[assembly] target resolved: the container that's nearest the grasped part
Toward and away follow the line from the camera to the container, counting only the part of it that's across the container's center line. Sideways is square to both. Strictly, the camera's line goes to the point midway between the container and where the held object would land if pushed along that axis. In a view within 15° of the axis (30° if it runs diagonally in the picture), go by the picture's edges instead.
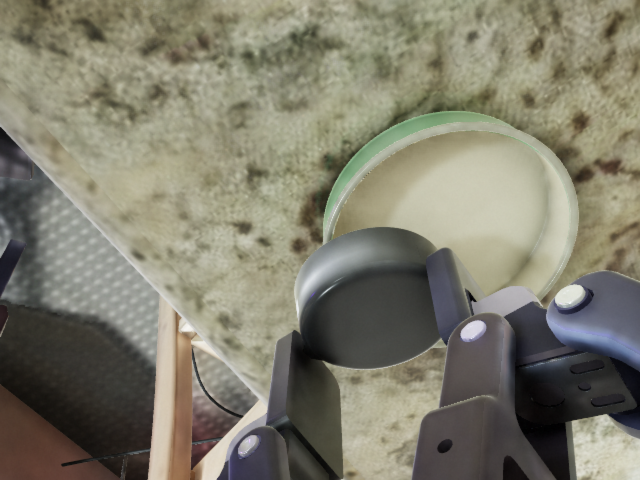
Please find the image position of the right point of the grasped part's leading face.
(441, 255)
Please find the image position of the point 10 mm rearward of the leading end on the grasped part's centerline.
(377, 311)
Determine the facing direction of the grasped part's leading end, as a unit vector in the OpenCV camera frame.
[-0.13, -0.67, 0.73]
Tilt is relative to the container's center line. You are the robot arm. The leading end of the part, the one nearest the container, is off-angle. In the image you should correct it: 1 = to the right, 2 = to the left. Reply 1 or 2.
2
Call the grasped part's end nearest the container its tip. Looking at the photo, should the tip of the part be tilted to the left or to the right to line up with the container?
To the left.
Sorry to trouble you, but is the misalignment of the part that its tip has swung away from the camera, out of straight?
No
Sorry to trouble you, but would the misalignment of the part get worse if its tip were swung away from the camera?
No
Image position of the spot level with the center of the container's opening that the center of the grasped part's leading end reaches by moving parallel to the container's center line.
(361, 257)
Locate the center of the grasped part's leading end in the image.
(369, 282)
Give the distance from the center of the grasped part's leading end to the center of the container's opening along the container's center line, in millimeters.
12 mm
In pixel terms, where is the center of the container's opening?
(452, 247)
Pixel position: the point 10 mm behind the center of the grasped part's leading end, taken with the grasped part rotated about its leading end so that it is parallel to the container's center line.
(377, 305)
